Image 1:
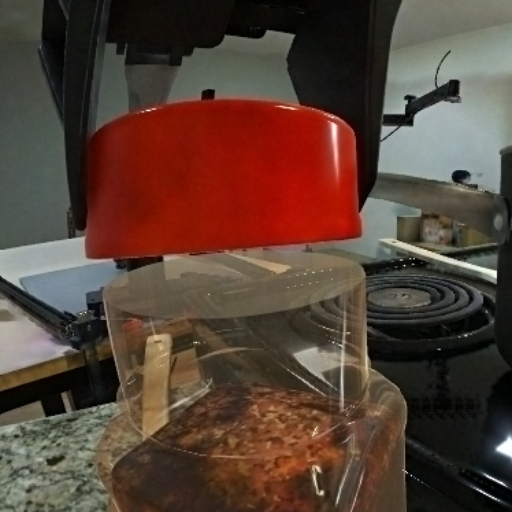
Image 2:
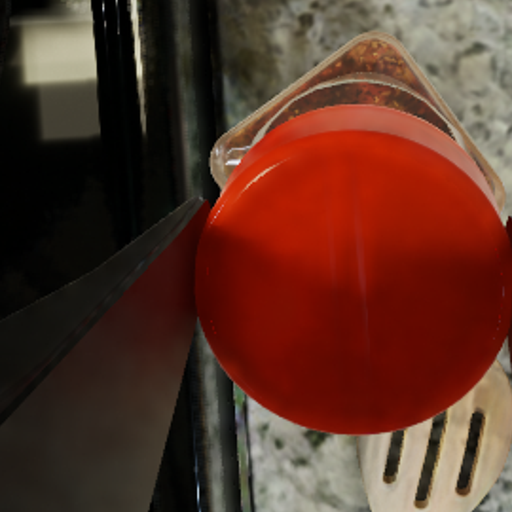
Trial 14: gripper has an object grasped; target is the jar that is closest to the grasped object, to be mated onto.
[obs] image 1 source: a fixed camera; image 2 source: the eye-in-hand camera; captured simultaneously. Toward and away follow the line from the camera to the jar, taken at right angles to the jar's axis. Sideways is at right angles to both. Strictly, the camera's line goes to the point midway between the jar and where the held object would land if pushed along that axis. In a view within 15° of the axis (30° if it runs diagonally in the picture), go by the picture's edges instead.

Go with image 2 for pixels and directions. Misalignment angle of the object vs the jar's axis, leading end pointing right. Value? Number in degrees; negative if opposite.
1
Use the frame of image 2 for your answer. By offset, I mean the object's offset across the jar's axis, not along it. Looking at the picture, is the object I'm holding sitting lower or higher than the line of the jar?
lower
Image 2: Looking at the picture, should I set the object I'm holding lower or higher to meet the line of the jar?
higher
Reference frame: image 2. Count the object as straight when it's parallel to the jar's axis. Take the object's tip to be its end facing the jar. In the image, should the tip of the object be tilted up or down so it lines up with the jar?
down
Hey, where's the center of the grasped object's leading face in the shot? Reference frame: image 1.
[224, 246]
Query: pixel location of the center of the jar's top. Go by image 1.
[232, 272]
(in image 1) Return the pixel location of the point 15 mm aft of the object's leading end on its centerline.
[221, 171]
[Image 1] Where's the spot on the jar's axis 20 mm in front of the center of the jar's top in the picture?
[230, 165]
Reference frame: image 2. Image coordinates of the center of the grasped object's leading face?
[356, 245]
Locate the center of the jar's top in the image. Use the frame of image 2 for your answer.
[358, 208]
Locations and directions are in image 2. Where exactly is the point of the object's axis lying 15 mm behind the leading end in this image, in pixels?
[354, 276]
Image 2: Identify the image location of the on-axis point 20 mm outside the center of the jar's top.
[358, 229]
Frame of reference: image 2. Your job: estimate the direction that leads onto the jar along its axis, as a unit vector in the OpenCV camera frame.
[0.02, -0.05, 1.00]
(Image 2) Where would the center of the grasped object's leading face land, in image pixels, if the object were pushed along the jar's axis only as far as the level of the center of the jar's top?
[356, 240]
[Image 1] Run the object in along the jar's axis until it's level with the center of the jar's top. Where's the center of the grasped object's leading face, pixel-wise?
[225, 266]
